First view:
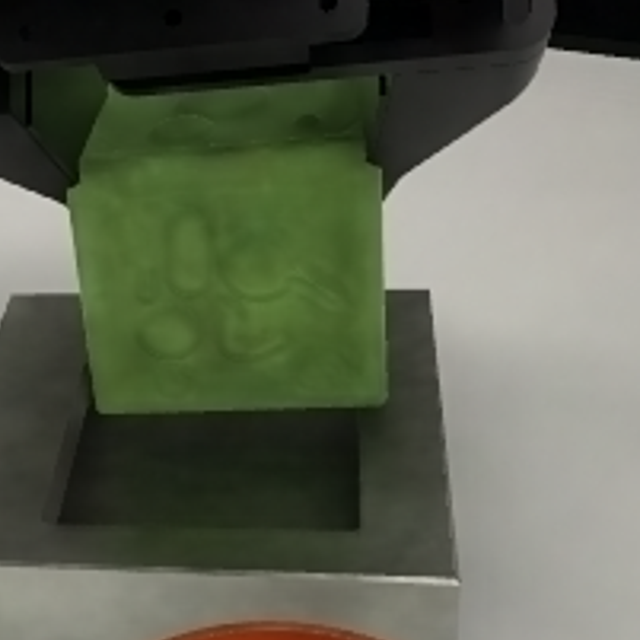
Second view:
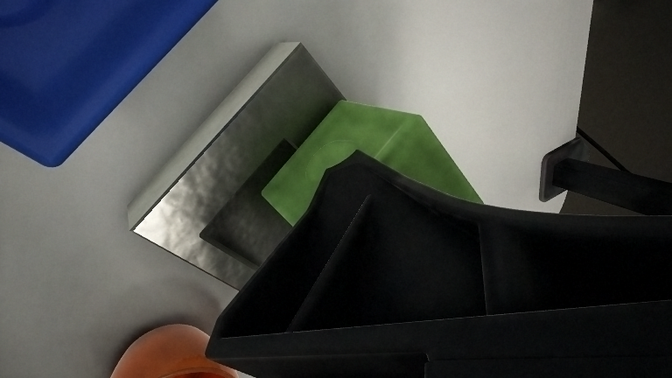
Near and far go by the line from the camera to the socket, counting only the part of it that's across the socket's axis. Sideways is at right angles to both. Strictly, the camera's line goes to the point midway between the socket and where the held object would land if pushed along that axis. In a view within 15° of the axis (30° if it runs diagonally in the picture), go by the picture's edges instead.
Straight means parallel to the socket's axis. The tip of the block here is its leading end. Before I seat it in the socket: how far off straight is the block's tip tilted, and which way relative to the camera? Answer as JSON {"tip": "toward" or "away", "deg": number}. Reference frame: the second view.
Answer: {"tip": "away", "deg": 1.9}
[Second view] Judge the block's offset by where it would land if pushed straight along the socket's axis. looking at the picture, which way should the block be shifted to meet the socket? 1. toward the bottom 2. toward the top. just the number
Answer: 1
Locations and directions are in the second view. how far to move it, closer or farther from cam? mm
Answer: closer, 7 mm
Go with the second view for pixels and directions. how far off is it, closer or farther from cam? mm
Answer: farther, 7 mm
